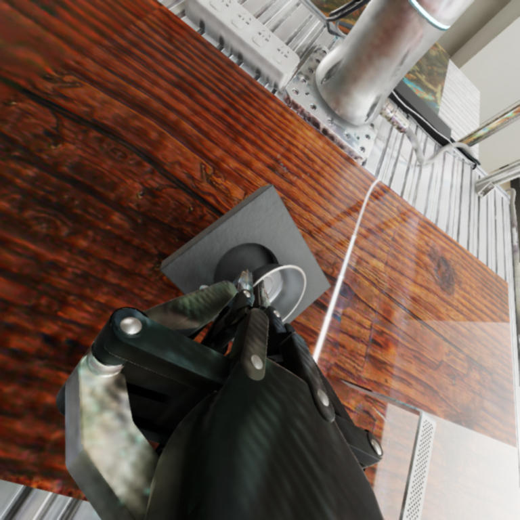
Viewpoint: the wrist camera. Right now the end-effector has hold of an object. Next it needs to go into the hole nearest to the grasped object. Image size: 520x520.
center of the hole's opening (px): (248, 277)
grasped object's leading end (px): (260, 288)
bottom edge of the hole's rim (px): (249, 308)
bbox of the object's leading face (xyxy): [235, 263, 283, 311]
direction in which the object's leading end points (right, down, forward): [-0.55, -0.49, 0.68]
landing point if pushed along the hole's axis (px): (256, 284)
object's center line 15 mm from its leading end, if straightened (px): (266, 294)

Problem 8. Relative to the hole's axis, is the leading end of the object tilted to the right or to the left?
left

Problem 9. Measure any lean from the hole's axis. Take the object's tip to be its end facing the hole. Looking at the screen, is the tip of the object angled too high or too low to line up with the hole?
Too high

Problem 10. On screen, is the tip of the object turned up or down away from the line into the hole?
up

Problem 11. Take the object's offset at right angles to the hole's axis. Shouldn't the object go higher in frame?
Yes

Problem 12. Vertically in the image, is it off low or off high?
Low
